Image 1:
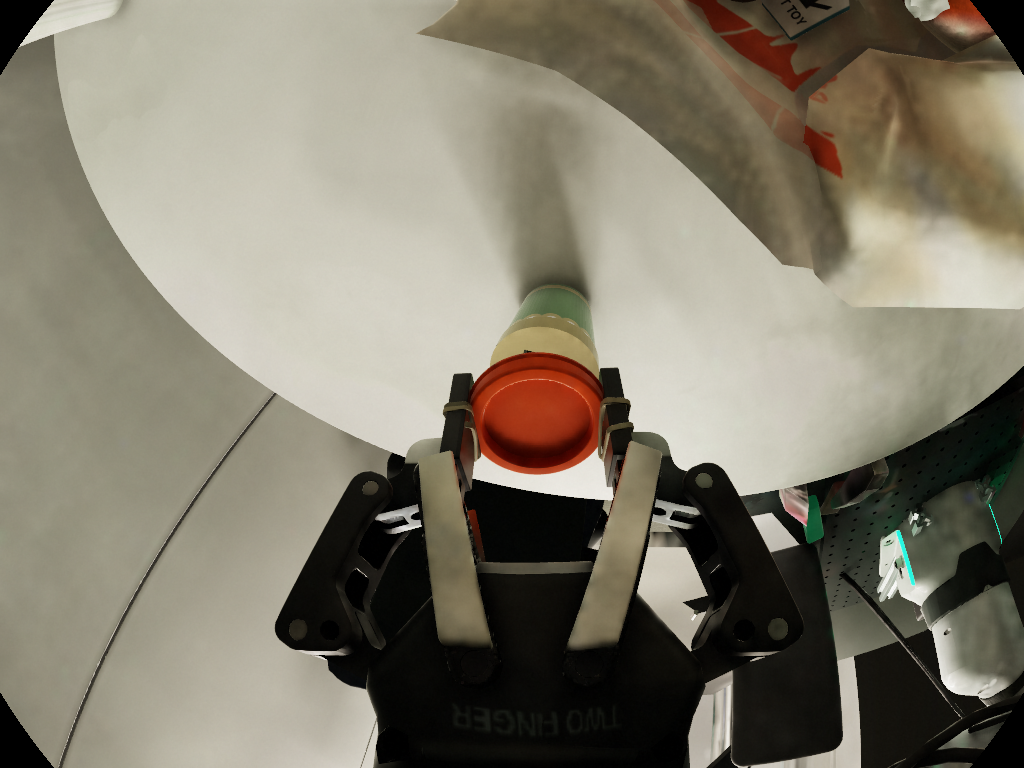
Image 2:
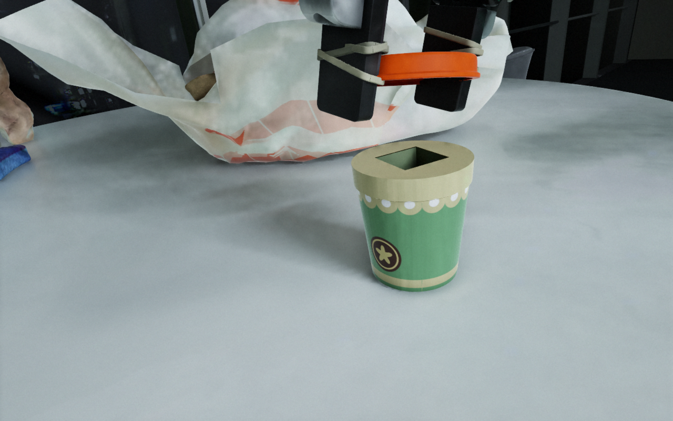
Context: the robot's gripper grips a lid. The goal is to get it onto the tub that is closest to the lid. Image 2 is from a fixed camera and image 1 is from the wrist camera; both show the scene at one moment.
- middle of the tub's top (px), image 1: (543, 374)
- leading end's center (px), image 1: (537, 414)
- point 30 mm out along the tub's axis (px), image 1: (532, 424)
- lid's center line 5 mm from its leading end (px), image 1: (537, 422)
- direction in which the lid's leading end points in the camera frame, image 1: [0.04, -0.55, 0.83]
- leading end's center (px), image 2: (404, 82)
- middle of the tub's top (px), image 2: (410, 157)
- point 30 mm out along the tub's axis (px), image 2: (408, 76)
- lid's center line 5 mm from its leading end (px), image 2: (404, 68)
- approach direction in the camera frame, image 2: [0.10, 0.90, 0.42]
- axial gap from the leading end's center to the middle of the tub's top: 27.6 mm
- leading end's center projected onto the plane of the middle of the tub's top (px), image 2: (407, 155)
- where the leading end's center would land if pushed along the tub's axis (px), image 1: (546, 368)
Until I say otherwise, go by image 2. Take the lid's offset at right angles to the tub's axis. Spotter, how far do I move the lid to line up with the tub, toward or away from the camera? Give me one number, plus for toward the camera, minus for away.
+3.0 mm
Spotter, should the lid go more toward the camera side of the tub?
Yes
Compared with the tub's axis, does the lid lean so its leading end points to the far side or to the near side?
near side
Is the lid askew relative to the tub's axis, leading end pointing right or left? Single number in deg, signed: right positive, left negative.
-2
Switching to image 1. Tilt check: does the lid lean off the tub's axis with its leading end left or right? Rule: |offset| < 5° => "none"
left
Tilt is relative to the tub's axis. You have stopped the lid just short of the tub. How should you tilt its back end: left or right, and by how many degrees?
Left, 8°
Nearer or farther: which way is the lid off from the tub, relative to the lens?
Nearer
